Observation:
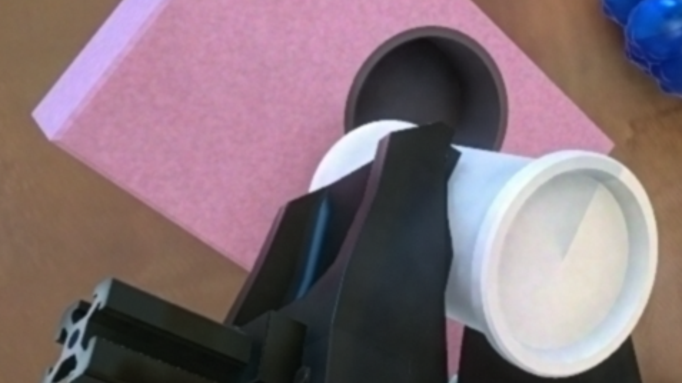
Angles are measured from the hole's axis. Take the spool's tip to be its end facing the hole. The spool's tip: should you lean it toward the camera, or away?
away

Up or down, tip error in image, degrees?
Down 6°

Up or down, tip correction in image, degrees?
Up 6°

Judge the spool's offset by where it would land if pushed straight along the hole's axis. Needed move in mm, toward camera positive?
-8.0 mm

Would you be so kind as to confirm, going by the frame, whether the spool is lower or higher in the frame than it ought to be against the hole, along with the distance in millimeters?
Lower, 17.4 mm
